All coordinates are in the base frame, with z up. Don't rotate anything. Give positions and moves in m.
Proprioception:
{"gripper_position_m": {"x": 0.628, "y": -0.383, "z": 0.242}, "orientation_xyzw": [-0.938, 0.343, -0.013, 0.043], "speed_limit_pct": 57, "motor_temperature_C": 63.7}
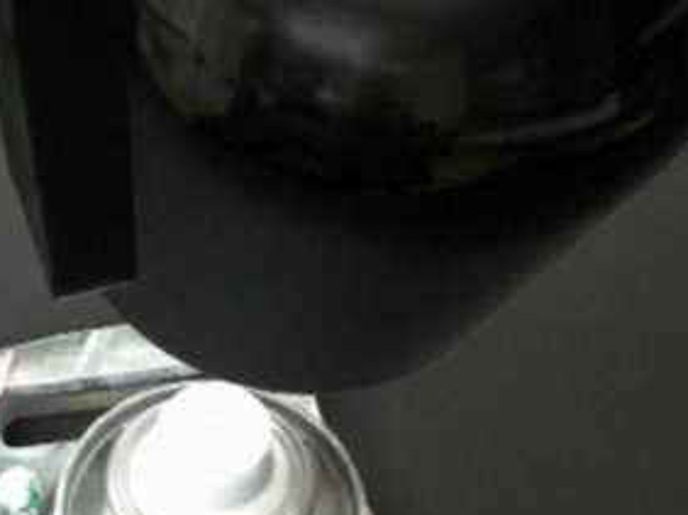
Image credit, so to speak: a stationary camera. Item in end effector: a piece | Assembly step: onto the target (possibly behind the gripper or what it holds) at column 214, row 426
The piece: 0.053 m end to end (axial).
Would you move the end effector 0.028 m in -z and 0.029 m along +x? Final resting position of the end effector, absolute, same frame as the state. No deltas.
{"x": 0.657, "y": -0.383, "z": 0.214}

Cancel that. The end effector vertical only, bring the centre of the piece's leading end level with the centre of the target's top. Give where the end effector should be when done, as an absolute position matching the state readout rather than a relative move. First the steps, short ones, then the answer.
Now at {"x": 0.628, "y": -0.383, "z": 0.242}
Move by {"x": 0.000, "y": 0.000, "z": -0.045}
x: 0.628 + 0.000 = 0.628
y: -0.383 + 0.000 = -0.383
z: 0.242 - 0.045 = 0.197
Answer: {"x": 0.628, "y": -0.383, "z": 0.197}
